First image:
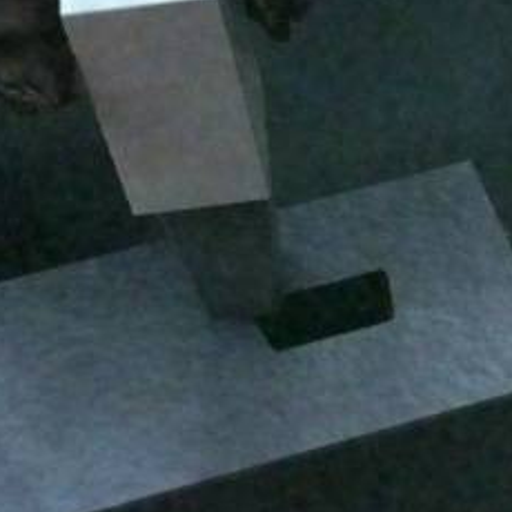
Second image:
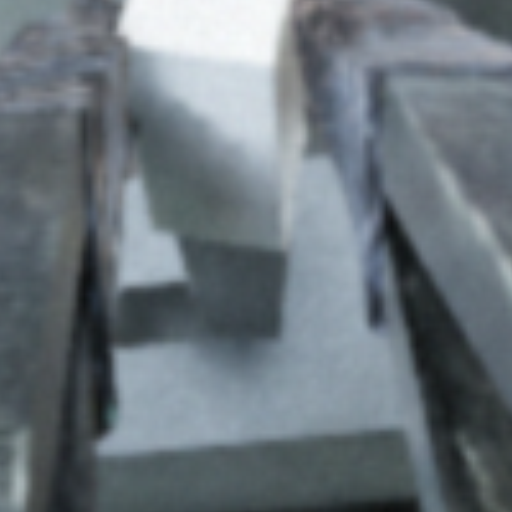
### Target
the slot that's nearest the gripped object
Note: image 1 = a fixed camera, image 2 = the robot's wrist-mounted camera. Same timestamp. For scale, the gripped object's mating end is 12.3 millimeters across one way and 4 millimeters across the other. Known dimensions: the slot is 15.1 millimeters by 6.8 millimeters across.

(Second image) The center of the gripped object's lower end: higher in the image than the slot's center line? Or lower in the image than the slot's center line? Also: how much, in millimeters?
Lower, 1.6 mm

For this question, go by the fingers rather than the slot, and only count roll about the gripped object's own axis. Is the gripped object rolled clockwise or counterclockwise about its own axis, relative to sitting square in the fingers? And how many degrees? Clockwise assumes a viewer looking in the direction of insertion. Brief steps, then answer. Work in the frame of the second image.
Across its leading end, its midline runs from (205, 311) to (283, 324)
Square in the fingers, that would run from (205, 321) to (284, 314)
So it's rolled about 15° clockwise
Answer: Clockwise, 15 degrees

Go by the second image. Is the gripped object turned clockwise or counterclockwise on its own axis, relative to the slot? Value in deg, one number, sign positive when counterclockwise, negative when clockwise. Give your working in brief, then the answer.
Across its leading end, its midline runs from (205, 311) to (283, 324)
Matched to the slot, that would run from (205, 320) to (284, 315)
So it's rolled about 13° clockwise
Answer: -13

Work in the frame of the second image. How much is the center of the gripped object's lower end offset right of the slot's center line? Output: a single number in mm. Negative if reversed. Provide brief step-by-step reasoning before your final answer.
Leading end at (244, 317), slot at (176, 311)
Gap along the axis ≈ 2.1 mm
Pushed straight in, it lands at (247, 322)
Its miss has a component of 71.1 px right
Scale that way ≈ 8.84 px/mm
Offset = 71.1 / 8.84 = 8.0 mm
Answer: +8.0

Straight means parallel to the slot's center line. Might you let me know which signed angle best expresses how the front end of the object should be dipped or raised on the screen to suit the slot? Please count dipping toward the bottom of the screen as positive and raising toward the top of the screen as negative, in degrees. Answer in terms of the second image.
-8°

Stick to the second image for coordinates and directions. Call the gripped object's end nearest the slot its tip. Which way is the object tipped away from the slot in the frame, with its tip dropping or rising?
dropping
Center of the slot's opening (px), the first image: (325, 311)
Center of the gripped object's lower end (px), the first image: (246, 304)
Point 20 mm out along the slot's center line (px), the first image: (320, 191)
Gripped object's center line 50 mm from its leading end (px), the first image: (167, 49)
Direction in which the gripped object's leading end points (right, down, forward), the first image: [0.04, 0.50, 0.87]
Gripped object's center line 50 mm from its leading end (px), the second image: (218, 90)
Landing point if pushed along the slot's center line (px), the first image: (247, 316)
